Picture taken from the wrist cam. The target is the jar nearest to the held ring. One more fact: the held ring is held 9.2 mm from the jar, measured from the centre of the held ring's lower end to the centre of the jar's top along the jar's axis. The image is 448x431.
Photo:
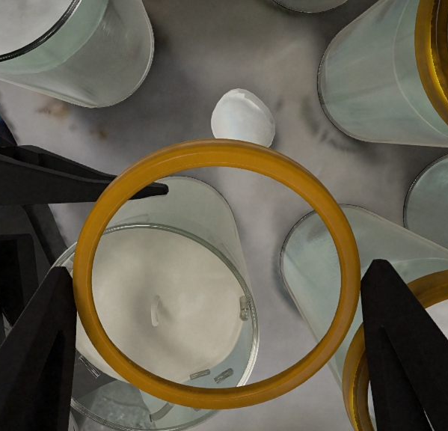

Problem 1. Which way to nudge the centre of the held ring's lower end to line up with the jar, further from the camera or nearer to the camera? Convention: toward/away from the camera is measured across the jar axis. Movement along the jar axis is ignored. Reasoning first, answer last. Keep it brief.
Leading end at (214, 276), jar at (145, 334)
Gap along the axis ≈ 9.2 mm
Pushed straight on, it lands at (214, 266)
Its miss has a component of 79.5 px nearer to the camera
Scale that way ≈ 3.16 px/mm
Offset = 79.5 / 3.16 = 25.2 mm
So: Further
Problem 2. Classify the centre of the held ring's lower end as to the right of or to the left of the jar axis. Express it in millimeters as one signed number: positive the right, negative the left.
16.6
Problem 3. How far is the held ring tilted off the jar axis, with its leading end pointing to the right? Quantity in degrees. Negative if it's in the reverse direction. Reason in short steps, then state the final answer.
Leading end at (214, 276)
10 mm back along its center line: (215, 292)
If it were straight, that would be at (215, 288)
The difference has a component of 1.3 px to the right
At about 3.93 px/mm, that's 1.3 / 3.93 = 0.3 mm
Its back end leans asin(0.3 / 10) = 2° that way, so its leading end points to the left
So: -2
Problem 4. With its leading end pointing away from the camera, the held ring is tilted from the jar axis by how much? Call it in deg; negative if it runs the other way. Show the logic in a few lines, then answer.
If it were straight, the held ring would be seen about 18° from end-on
It's seen about 24° from end-on
Its back end leans 24 - 18 = 6° further from the camera, so its leading end points nearer to the camera
So: -6
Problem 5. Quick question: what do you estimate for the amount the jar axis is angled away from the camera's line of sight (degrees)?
26 deg
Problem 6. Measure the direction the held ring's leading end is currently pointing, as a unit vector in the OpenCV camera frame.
[0.03, -0.29, 0.96]
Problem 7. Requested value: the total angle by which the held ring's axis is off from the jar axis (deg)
6 deg
